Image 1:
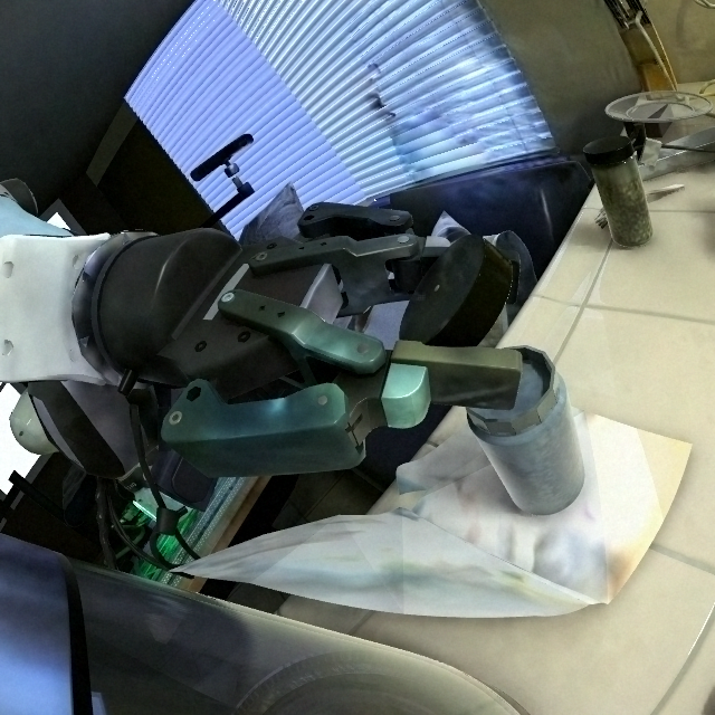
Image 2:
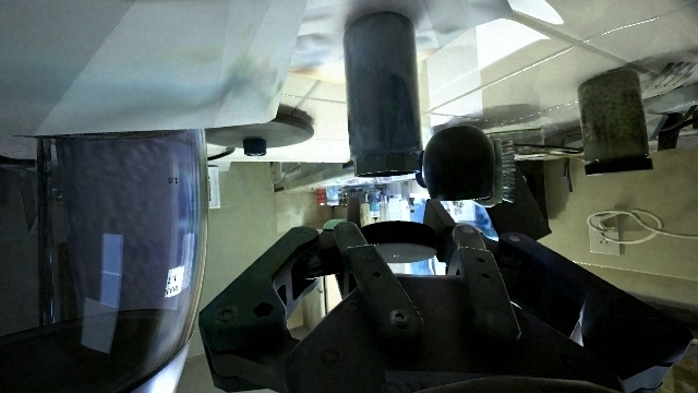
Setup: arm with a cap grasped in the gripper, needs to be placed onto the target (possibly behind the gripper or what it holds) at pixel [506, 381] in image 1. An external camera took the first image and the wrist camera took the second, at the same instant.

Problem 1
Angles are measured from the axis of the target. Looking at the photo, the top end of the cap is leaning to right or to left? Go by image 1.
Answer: left

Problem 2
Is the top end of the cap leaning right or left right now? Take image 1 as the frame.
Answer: Left
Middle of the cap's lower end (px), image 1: (466, 308)
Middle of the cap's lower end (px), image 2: (394, 234)

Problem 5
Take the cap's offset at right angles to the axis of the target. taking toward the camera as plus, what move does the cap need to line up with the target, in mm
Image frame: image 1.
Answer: +3 mm
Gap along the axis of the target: 35 mm
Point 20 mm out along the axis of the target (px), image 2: (389, 208)
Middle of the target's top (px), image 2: (387, 174)
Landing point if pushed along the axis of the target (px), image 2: (391, 173)
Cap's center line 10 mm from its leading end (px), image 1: (442, 292)
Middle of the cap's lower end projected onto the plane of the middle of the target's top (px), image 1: (500, 378)

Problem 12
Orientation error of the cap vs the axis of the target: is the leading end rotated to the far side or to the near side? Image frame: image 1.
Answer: Near side

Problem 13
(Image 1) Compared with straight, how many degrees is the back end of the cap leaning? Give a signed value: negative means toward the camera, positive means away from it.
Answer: +5.1°
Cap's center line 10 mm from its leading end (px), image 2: (395, 251)
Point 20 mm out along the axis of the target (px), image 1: (489, 343)
